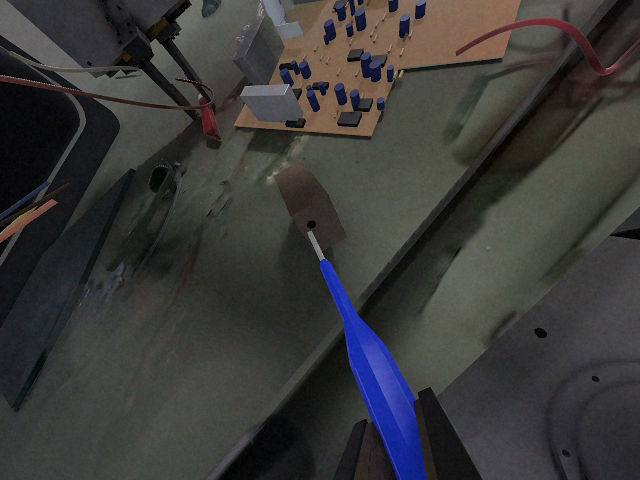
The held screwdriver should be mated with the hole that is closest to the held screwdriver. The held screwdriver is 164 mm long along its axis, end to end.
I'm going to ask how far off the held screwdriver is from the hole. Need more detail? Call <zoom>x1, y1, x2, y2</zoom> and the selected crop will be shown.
<zoom>260, 180, 360, 280</zoom>
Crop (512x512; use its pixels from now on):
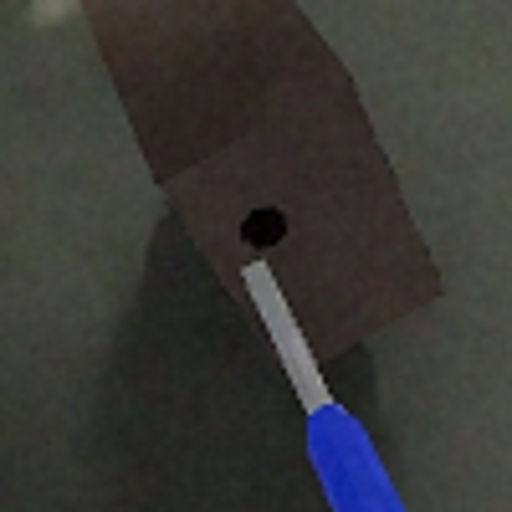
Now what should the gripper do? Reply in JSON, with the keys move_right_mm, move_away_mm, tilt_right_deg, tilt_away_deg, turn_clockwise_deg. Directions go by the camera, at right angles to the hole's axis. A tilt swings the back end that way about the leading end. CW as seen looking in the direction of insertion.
{"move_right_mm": 3.4, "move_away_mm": 1.4, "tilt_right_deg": 0, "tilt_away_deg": 0, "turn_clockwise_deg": 0}
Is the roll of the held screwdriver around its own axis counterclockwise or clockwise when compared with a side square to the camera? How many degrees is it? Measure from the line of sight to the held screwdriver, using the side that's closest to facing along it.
Hard to tell from this view: somewhere between 11.0° clockwise and 21.0° counterclockwise. I'd look again from closer, or from another side.
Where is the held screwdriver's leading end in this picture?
[252, 264]
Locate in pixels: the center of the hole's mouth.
[264, 228]
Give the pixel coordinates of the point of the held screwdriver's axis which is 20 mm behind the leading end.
[304, 373]
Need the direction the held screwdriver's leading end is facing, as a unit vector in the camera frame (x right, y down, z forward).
[-0.32, -0.62, 0.72]
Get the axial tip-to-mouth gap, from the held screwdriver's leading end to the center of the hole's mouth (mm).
6.8 mm
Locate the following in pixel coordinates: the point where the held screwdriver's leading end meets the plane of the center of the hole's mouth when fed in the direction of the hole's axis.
[236, 232]
